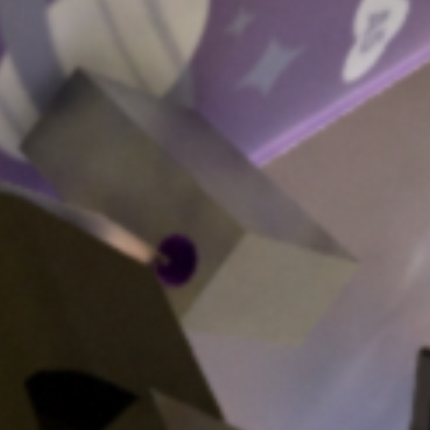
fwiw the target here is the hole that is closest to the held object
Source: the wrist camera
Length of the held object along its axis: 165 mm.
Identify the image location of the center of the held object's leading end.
[167, 260]
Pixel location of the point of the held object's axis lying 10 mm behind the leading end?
[135, 250]
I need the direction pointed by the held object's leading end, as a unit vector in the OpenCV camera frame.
[0.61, 0.36, 0.71]
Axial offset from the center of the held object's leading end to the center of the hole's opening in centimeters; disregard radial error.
0.29 cm
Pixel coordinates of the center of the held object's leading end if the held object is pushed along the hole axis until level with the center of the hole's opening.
[176, 262]
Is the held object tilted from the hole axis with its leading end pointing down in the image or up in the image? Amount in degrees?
down, 3 degrees
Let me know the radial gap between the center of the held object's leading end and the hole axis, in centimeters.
0.04 cm
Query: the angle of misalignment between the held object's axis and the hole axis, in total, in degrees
3 degrees
